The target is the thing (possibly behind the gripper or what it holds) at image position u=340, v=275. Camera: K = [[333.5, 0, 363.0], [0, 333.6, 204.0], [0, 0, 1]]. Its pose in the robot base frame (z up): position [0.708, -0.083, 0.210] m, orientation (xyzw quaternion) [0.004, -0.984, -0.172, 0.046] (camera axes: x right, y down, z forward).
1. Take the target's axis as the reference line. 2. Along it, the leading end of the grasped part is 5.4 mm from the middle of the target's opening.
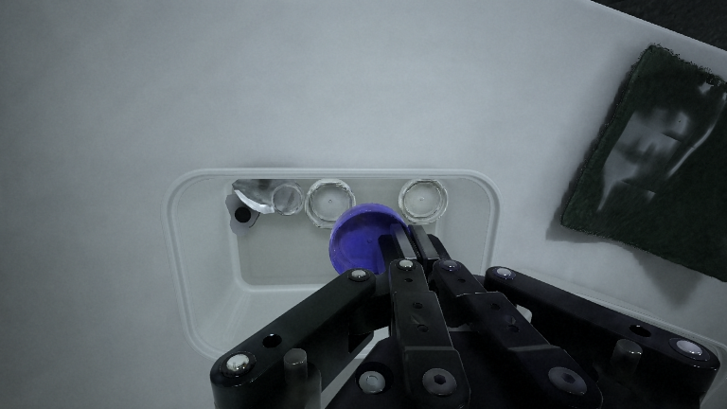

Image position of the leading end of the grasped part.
(369, 239)

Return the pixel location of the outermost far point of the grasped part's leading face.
(373, 273)

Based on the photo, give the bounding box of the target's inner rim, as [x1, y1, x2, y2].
[158, 175, 506, 363]

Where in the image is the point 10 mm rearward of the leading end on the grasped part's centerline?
(371, 248)

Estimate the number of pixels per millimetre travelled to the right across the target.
1.9

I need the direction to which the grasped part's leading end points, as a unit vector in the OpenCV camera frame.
[-0.07, -0.33, 0.94]

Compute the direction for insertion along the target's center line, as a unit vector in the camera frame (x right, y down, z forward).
[-0.09, -0.34, 0.94]

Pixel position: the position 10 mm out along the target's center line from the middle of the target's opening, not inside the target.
(341, 285)

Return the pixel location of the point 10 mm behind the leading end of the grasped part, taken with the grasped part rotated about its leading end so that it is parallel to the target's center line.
(371, 248)

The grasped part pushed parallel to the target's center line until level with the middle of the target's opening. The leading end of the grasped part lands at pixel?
(368, 235)

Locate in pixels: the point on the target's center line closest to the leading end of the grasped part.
(340, 280)

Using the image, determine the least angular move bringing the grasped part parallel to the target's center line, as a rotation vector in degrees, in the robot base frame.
[-1, -1, 0]

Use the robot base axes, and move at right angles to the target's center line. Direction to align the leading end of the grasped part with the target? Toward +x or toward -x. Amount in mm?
+x, 14 mm

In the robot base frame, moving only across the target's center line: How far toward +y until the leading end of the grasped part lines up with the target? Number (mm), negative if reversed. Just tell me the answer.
23

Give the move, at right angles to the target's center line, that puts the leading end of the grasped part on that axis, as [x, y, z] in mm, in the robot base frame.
[14.3, 23.3, 0.0]

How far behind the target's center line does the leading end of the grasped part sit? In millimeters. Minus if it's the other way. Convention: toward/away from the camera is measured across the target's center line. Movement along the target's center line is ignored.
-21

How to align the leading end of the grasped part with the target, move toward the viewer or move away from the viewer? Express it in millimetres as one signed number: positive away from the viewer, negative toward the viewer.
21

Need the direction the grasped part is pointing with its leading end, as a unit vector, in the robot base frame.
[-0.02, 0.01, -1.00]
